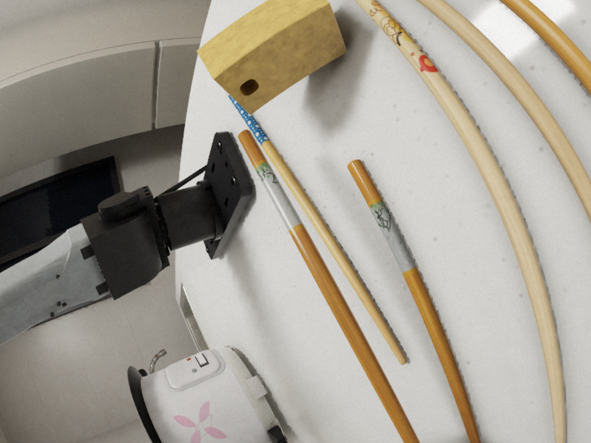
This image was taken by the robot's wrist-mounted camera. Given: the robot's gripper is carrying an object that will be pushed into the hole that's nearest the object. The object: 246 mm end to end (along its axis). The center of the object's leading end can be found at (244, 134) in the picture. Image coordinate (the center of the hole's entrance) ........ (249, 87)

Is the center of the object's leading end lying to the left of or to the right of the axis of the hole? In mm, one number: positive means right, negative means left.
-13.2

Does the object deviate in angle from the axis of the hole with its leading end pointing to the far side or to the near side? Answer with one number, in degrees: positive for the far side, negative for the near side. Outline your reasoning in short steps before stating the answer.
Leading end at (244, 134)
50 mm back along its center line: (289, 216)
If it were straight, that would be at (290, 215)
The difference has a component of 0.4 px to the far side
At about 0.9 px/mm, that's 0.4 / 0.9 = 0.4 mm
Its back end leans asin(0.4 / 50) = 0° that way
Answer: 0

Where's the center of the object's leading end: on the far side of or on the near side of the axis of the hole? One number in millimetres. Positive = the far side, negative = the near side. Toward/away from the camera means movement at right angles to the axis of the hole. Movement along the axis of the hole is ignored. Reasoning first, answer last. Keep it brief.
Leading end at (244, 134), hole at (249, 87)
Gap along the axis ≈ 2.2 mm
Pushed straight in, it lands at (242, 131)
Its miss has a component of 33.9 px to the far side
Scale that way ≈ 1.46 px/mm
Offset = 33.9 / 1.46 = 23.2 mm
Answer: 23.2

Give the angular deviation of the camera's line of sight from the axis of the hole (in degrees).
42 degrees

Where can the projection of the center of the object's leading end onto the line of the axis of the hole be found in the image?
(251, 90)

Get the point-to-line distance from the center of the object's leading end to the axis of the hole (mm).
26.8 mm
